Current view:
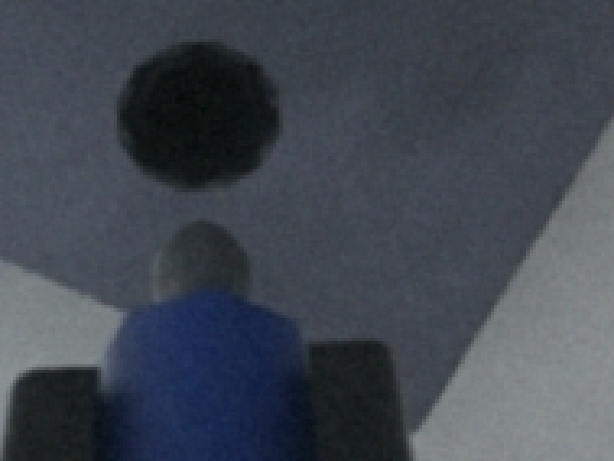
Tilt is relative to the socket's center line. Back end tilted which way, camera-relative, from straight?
Away from the camera.
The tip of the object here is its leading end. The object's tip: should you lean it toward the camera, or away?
away
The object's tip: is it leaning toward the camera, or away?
toward
